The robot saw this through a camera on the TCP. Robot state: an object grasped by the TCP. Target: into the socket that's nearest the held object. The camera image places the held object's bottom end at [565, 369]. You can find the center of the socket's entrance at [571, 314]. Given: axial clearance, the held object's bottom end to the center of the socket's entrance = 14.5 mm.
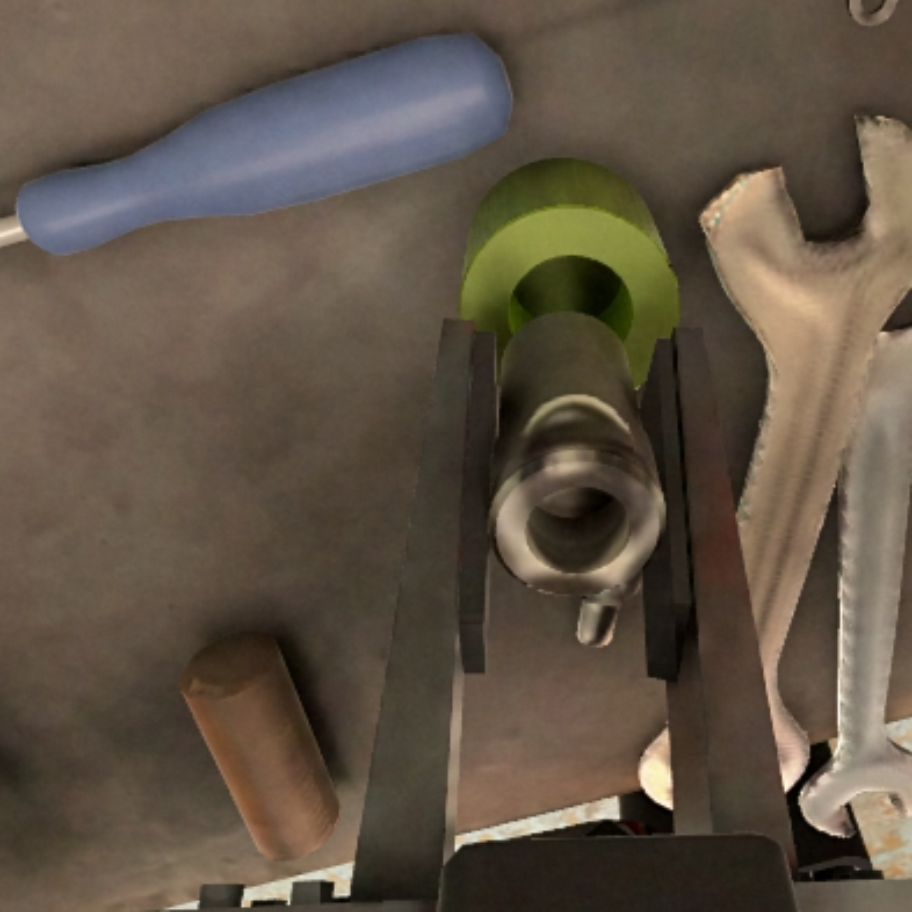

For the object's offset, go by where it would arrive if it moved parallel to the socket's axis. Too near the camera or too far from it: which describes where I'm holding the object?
Too far from it.
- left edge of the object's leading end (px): [501, 376]
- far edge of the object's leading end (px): [571, 424]
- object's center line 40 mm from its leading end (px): [579, 510]
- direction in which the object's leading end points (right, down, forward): [-0.11, -0.48, 0.87]
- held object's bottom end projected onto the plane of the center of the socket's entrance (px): [561, 333]
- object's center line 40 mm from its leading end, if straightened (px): [578, 513]
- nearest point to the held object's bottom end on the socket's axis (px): [575, 350]
